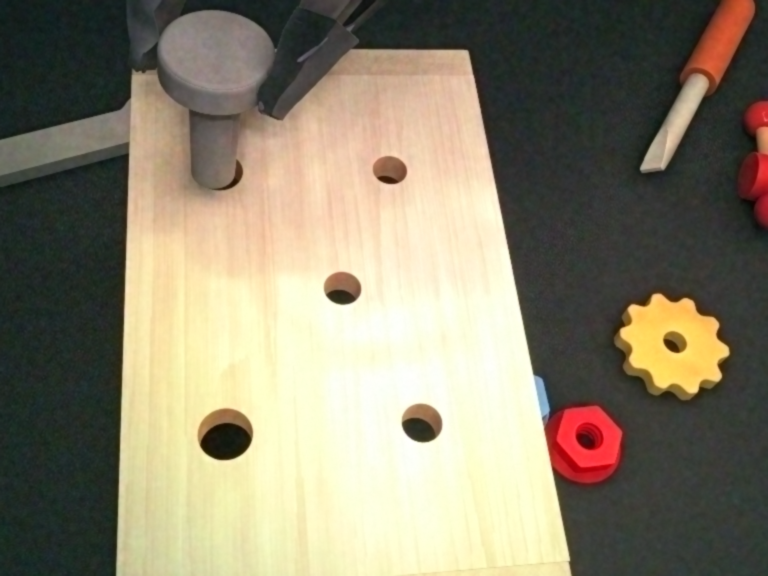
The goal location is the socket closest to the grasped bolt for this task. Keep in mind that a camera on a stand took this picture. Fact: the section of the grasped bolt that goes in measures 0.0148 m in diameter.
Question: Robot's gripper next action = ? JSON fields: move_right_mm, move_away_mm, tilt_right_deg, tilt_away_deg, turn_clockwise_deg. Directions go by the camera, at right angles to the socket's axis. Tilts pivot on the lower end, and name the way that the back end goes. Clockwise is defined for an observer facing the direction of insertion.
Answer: {"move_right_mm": 2.2, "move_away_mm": 3.6, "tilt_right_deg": -4, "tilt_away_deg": -4, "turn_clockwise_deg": 0}
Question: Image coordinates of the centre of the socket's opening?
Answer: [219, 171]
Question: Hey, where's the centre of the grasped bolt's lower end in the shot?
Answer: [213, 172]
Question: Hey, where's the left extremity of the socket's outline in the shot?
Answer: [196, 172]
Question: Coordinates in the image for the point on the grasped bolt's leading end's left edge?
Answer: [191, 172]
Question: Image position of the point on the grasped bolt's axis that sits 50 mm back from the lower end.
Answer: [217, 60]
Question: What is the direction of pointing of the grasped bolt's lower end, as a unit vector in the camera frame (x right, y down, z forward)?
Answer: [-0.17, 0.55, 0.82]
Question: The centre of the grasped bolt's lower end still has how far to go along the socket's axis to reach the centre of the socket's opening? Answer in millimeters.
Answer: 4.4 mm
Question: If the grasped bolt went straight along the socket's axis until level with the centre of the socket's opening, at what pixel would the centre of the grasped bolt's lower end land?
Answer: [213, 180]
